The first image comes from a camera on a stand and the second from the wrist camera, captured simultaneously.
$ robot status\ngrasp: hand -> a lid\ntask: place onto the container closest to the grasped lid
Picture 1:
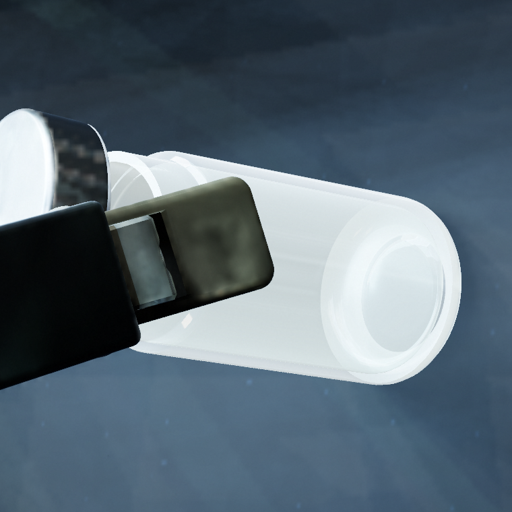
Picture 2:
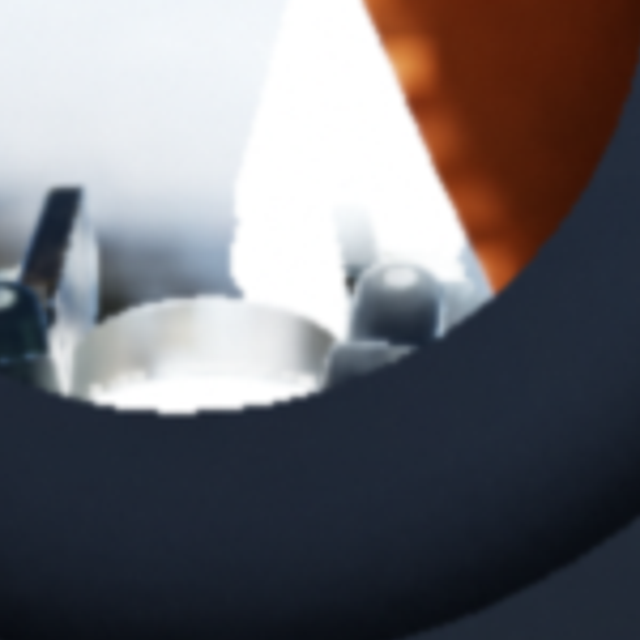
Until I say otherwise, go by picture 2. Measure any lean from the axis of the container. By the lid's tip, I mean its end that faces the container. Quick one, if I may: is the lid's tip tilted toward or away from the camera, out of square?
Toward

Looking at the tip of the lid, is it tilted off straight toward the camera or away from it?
Toward

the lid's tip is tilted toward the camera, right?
yes

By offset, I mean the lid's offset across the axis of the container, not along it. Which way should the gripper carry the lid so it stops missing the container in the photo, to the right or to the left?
It should carry it to the right.

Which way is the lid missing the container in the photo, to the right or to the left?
It's missing it to the left.

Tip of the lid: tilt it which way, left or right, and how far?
14° to the right

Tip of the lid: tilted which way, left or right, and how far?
14° to the left

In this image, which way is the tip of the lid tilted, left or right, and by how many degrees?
Left, 14 degrees
